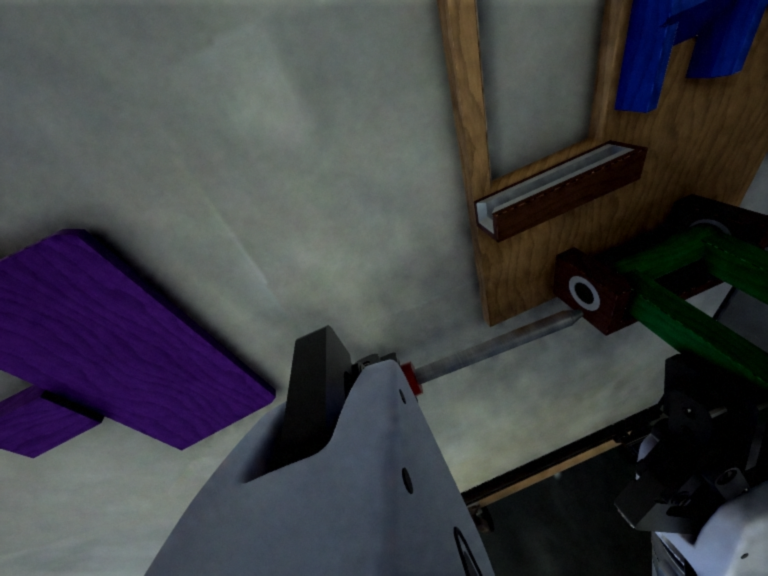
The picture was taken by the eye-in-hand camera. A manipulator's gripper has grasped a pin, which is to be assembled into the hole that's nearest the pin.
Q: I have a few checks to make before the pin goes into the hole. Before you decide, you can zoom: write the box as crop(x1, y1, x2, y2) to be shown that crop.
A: crop(510, 210, 640, 340)
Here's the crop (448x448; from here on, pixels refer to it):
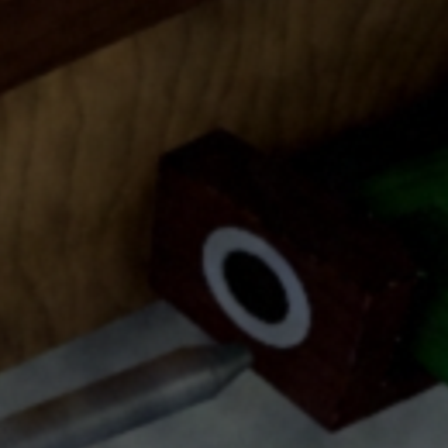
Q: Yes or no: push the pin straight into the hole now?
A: No. Swing the pin's tail end 2.6 deg toward the bottom of the picture and 6.1 deg toward the viewer, pivoting on its leading end. Move the pin 8.6 mm toward the top of the picture and 1.0 mm away from the viewer. Then push it straight in.
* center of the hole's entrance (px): [254, 286]
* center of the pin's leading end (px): [246, 353]
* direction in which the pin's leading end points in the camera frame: [0.91, -0.40, -0.12]
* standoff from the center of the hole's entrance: 7.8 mm
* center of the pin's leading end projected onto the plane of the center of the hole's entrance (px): [291, 333]
